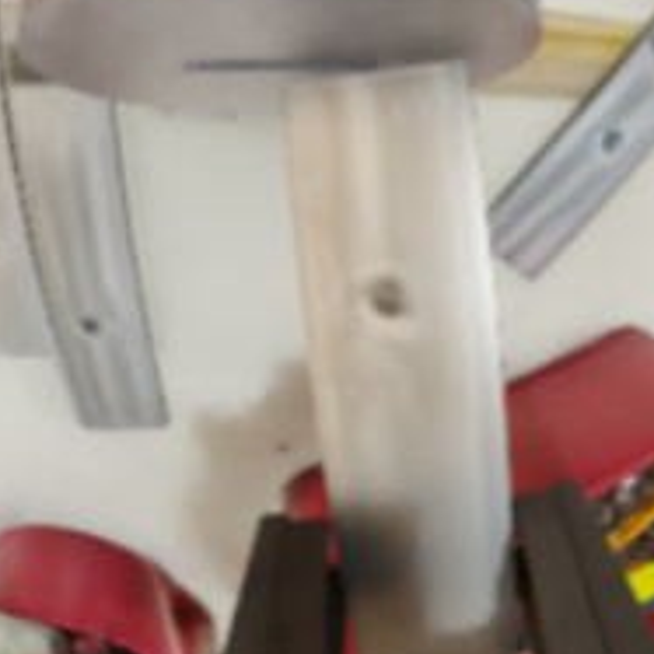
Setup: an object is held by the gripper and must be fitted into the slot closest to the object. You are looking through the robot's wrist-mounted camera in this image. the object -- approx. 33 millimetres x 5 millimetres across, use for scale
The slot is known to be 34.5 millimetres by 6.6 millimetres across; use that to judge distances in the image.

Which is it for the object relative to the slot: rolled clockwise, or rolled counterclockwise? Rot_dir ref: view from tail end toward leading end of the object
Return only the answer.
Counterclockwise

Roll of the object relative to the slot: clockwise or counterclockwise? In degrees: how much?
Counterclockwise, 22°

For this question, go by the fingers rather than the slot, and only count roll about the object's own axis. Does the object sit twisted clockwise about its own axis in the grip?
No

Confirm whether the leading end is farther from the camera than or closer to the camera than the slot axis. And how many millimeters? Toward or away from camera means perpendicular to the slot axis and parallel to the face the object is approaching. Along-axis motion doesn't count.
Can't tell exactly from this view: somewhere between 10.0 mm closer and 0.0 mm. A closer look or another angle would help.

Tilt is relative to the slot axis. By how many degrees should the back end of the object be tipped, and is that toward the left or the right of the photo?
4°, toward the left.

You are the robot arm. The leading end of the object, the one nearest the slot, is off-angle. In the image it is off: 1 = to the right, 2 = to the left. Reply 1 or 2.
2

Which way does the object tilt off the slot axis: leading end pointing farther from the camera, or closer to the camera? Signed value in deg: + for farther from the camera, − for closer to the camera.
-1

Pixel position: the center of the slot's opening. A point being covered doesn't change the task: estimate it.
(279, 65)

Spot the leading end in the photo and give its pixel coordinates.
(372, 75)

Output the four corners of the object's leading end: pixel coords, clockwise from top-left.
(277, 87), (467, 58), (468, 65), (286, 92)

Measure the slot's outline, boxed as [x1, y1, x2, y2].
[179, 60, 379, 71]

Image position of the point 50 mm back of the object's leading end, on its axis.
(404, 365)

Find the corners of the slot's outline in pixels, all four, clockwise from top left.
(179, 61), (379, 60), (373, 70), (184, 71)

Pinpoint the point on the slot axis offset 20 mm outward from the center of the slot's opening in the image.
(281, 178)

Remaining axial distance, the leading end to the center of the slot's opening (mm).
2.9 mm

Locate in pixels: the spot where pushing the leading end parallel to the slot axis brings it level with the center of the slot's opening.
(371, 59)

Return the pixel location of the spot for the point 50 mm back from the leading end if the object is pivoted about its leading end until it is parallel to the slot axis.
(384, 368)
